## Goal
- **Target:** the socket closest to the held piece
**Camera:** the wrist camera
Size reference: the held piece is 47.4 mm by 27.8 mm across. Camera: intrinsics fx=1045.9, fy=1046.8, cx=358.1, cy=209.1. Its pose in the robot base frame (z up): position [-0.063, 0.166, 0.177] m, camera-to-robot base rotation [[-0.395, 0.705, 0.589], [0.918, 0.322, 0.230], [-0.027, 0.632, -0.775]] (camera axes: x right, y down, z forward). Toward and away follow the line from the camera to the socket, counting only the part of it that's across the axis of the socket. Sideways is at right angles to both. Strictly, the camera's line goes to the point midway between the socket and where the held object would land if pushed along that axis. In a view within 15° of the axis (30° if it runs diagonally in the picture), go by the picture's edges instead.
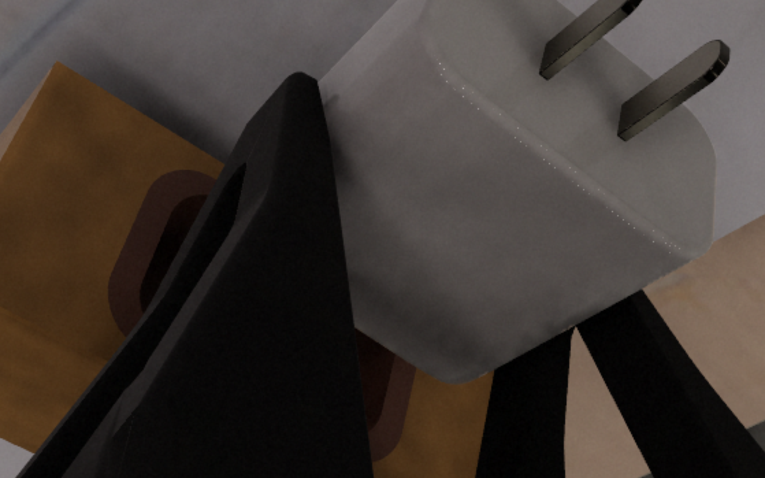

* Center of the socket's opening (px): [279, 315]
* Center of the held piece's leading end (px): [367, 260]
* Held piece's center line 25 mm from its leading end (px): [467, 184]
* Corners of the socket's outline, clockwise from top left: [186, 176], [405, 309], [371, 453], [124, 322]
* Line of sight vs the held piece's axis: 45 degrees
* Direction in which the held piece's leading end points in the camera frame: [-0.55, 0.46, 0.70]
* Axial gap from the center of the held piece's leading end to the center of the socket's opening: 26.8 mm
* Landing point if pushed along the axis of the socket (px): [278, 312]

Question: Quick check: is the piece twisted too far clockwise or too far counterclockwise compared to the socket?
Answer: clockwise

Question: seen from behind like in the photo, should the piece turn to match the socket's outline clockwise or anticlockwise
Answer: anticlockwise

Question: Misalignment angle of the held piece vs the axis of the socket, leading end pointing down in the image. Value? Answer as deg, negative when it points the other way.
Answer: 5

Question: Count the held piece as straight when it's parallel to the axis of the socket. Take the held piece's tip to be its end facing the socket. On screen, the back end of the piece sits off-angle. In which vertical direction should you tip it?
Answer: Down

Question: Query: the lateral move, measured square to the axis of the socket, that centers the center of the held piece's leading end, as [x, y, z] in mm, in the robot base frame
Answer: [0.2, 0.3, 0.4]

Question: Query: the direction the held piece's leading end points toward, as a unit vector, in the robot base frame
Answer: [0.95, -0.20, -0.24]

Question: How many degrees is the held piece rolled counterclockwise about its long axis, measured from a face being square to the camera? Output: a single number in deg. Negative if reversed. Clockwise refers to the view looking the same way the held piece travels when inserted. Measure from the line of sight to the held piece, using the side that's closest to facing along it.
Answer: 25

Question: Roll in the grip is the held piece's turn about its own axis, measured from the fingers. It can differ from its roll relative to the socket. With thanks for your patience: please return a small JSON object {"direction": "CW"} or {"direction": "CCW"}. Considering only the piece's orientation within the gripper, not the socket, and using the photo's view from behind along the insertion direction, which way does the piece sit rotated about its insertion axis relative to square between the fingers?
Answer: {"direction": "CW"}

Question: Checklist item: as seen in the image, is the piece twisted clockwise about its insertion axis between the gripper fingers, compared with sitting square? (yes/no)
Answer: Yes
